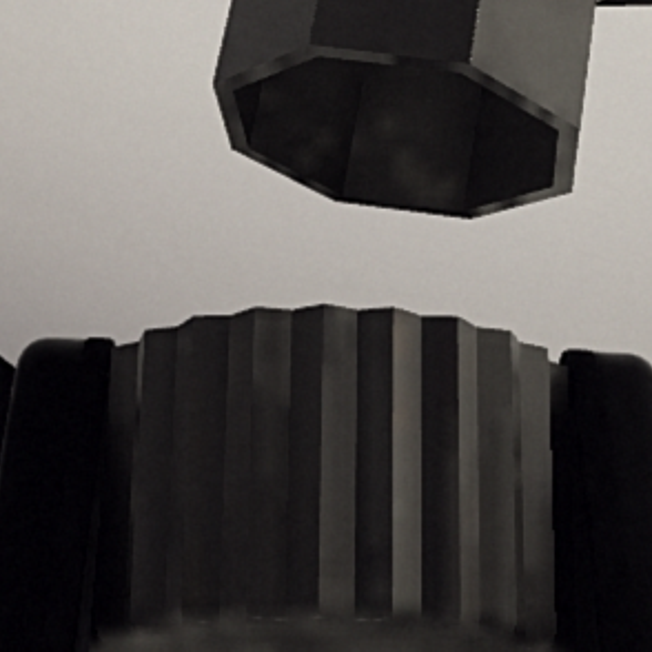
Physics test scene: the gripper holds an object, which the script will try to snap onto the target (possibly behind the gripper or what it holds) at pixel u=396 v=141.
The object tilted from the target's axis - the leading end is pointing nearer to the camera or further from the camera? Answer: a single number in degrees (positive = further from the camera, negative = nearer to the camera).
1
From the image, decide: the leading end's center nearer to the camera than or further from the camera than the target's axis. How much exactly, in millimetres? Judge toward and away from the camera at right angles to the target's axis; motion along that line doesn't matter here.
4.8 mm further
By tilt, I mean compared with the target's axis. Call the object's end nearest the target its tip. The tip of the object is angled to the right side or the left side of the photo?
It is angled to the left side.
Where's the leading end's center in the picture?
[333, 386]
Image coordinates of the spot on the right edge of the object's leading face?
[568, 393]
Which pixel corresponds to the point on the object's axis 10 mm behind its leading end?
[331, 529]
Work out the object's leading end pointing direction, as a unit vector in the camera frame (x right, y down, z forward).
[0.02, -0.89, 0.45]
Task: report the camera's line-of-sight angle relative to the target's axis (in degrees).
65
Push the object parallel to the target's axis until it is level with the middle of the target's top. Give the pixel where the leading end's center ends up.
[373, 164]
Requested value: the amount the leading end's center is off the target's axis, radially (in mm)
5.0
